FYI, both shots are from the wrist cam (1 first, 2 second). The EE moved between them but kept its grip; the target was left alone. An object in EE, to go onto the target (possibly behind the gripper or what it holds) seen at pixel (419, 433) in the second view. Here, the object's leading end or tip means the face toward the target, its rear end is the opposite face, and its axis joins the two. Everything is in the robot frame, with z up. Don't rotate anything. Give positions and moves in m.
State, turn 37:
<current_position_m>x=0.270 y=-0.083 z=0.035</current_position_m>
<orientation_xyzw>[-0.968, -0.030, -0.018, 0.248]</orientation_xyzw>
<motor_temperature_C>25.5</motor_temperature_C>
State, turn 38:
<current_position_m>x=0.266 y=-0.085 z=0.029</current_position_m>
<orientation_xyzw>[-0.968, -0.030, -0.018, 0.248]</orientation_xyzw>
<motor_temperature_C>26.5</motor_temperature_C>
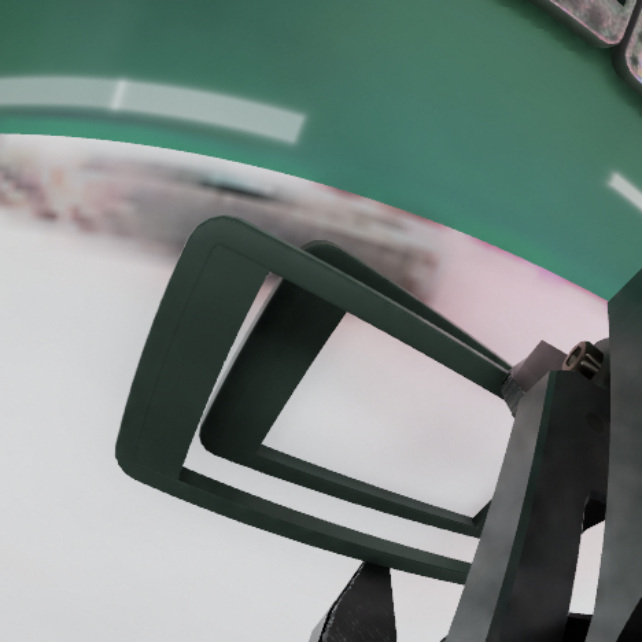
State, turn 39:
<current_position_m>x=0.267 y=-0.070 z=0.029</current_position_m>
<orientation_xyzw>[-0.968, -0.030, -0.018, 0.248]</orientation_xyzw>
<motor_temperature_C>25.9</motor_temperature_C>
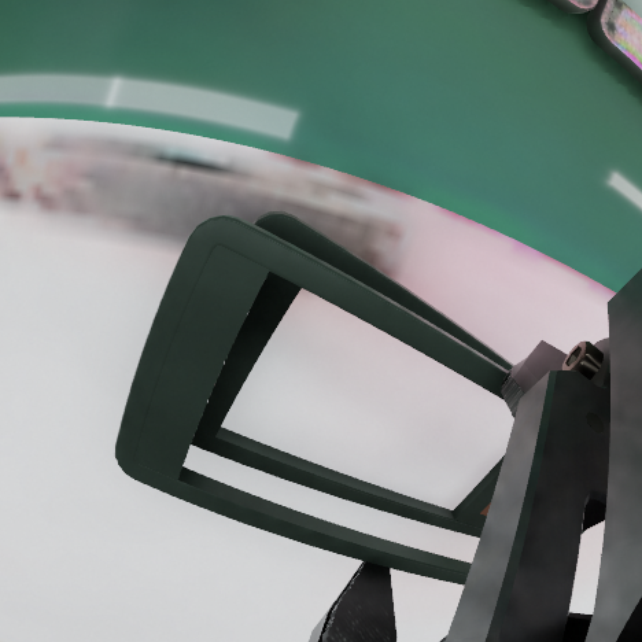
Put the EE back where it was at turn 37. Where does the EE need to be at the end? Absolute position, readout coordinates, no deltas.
x=0.270 y=-0.083 z=0.035
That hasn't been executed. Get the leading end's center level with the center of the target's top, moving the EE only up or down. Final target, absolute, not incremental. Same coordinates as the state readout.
x=0.267 y=-0.070 z=0.009
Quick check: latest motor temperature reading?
25.9 C
